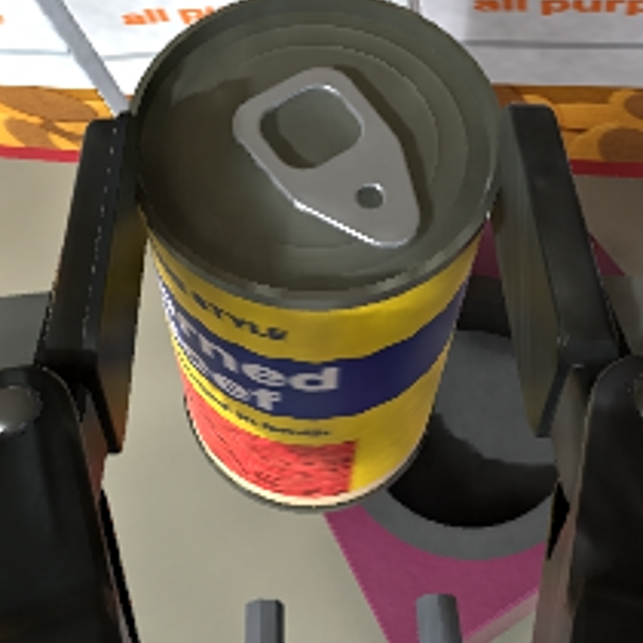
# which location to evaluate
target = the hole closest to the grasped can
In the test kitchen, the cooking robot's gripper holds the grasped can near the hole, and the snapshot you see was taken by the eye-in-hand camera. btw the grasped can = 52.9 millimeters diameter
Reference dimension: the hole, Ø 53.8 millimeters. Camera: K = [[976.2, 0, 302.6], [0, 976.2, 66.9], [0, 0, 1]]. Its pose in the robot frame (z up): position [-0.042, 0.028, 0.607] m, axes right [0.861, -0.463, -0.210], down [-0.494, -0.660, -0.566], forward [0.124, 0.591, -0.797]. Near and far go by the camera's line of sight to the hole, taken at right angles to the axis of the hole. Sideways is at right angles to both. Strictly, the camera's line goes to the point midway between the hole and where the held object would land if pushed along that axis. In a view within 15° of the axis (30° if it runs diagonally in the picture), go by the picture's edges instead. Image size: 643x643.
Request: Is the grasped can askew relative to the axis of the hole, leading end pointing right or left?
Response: left
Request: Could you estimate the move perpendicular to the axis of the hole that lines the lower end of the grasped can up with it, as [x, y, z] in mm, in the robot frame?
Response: [28.2, -11.0, 0.0]
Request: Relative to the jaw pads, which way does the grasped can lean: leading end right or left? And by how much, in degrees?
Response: left, 0.4°
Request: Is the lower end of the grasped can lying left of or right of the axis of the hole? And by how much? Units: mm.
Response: left, 29.2 mm
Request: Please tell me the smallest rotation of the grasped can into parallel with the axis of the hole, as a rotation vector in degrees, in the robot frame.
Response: [-2, -13, 0]
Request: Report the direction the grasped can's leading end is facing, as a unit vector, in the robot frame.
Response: [-0.22, 0.04, -0.97]
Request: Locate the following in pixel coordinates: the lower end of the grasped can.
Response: (309, 380)
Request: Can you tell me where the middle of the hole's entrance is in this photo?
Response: (464, 405)
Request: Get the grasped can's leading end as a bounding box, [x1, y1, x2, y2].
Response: [184, 268, 434, 513]
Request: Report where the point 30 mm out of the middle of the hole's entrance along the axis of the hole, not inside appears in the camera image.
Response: (453, 365)
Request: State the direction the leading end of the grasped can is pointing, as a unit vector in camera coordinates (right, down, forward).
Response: [0.00, 0.63, 0.77]
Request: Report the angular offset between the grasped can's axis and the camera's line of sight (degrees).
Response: 21.6°
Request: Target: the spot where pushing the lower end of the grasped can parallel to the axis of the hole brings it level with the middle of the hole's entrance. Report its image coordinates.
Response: (341, 428)
